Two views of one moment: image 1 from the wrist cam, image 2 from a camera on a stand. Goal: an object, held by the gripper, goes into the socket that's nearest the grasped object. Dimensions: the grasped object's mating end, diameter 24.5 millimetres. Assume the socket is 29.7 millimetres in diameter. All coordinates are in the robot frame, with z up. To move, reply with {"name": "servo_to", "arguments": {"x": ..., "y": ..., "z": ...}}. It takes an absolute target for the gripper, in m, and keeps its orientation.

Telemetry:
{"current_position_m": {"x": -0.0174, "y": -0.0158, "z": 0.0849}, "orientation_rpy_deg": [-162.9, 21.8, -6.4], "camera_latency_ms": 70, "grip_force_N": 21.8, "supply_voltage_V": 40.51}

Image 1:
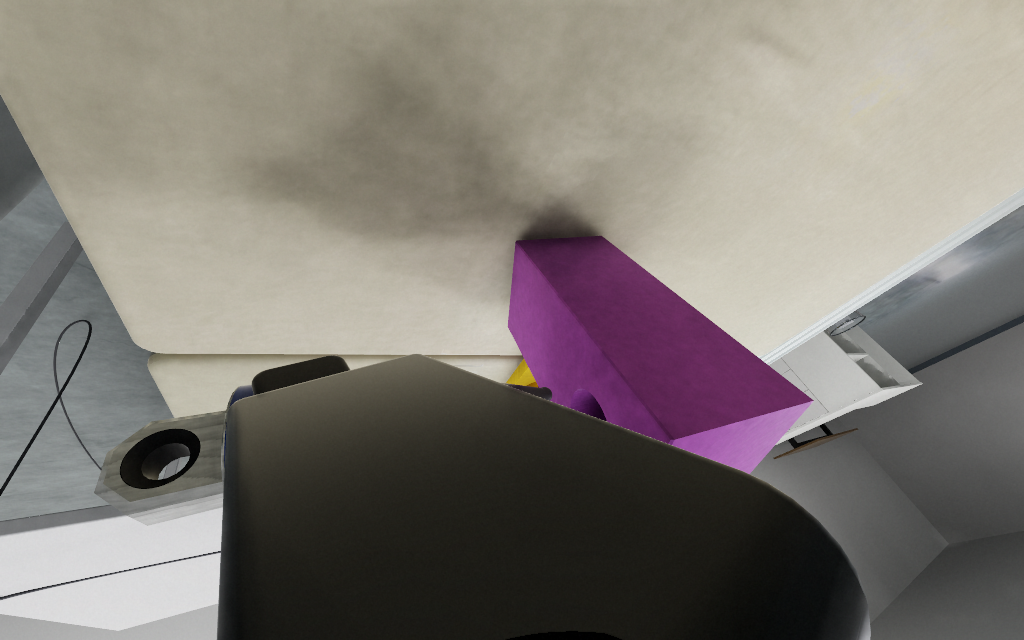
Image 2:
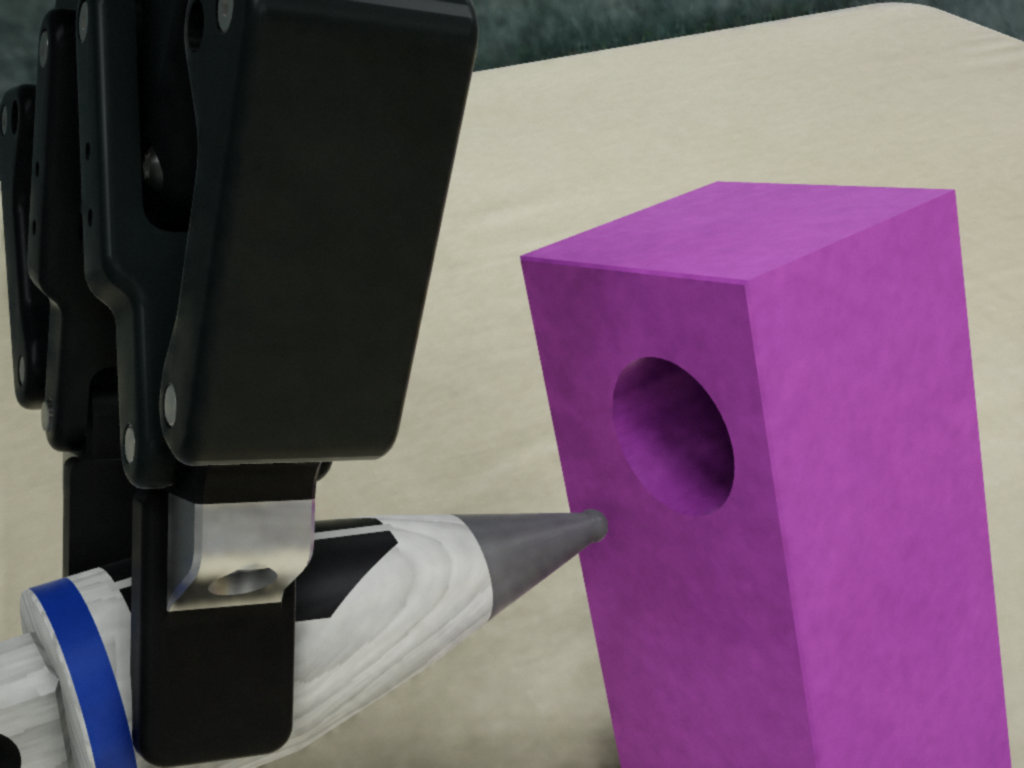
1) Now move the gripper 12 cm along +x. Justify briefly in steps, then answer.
Now at {"x": -0.0174, "y": -0.0158, "z": 0.0849}
Move by {"x": 0.1200, "y": 0.0000, "z": 0.0000}
x: -0.0174 + 0.1200 = 0.1026
y: -0.0158 + 0.0000 = -0.0158
z: 0.0849 + 0.0000 = 0.0849
So: {"name": "servo_to", "arguments": {"x": 0.1026, "y": -0.0158, "z": 0.0849}}
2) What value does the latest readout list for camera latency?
70 ms
